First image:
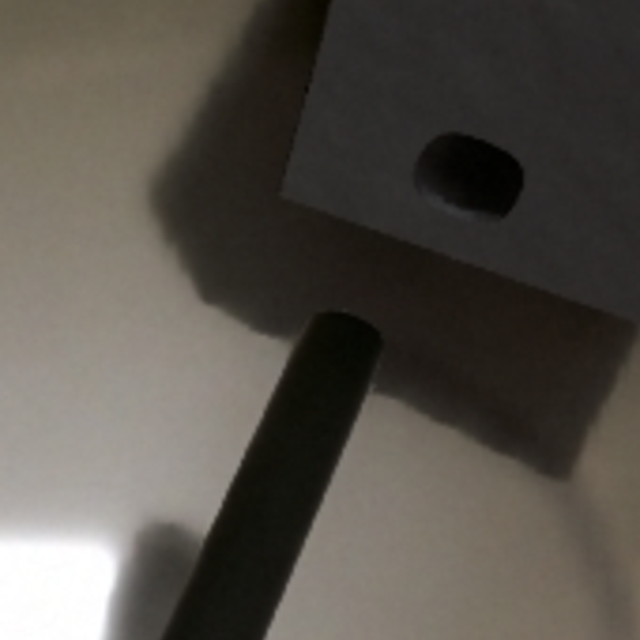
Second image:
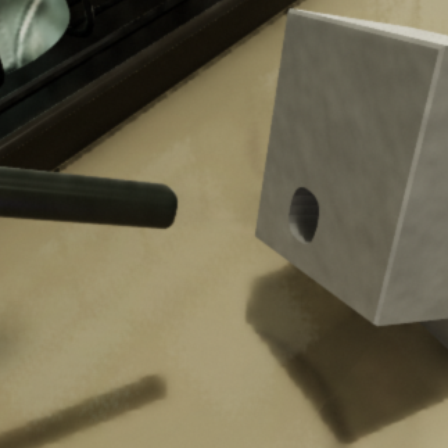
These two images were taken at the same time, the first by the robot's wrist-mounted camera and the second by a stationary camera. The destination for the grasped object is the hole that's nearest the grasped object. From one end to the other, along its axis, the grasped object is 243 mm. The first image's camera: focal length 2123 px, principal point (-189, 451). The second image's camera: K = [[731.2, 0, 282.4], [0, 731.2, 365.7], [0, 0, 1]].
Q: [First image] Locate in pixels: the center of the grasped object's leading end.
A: (344, 337)

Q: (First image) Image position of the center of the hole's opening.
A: (467, 178)

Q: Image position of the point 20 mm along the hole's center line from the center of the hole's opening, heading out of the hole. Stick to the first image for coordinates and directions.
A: (407, 312)

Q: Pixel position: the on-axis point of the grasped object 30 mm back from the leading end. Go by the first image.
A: (248, 556)

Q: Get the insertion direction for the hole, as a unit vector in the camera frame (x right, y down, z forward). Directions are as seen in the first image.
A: [0.45, -0.69, 0.56]

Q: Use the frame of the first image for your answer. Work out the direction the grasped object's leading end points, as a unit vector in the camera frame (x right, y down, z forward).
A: [0.42, -0.64, 0.64]

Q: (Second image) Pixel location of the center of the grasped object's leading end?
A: (171, 207)

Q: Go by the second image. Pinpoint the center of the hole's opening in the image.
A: (303, 215)

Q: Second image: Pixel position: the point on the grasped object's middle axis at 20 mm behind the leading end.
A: (62, 197)

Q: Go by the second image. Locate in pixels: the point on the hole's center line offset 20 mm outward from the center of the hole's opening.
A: (211, 216)

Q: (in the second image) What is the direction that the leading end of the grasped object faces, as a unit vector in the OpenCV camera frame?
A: [0.82, -0.04, 0.57]

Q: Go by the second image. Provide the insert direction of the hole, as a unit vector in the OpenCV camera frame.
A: [0.85, -0.11, 0.51]

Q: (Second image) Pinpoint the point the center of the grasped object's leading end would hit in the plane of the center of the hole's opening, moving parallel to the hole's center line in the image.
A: (293, 206)

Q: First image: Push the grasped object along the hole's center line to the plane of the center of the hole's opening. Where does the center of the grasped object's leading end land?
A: (427, 161)

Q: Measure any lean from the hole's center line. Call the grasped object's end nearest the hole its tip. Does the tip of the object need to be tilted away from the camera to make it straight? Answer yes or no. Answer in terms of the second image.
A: no

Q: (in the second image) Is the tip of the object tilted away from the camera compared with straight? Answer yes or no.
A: yes

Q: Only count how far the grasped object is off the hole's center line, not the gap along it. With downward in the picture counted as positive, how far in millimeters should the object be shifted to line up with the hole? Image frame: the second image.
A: +2 mm

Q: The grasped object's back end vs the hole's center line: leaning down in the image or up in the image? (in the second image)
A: Up

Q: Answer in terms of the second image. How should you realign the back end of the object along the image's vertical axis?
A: Tilt it down

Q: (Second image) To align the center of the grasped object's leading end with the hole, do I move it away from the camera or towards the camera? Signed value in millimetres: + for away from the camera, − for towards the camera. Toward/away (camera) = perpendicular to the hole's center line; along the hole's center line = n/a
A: -4

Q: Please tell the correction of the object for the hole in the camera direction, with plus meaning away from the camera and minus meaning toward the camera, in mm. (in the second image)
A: -4 mm

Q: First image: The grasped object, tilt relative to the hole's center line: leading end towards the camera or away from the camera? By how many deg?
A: Away, 6 degrees
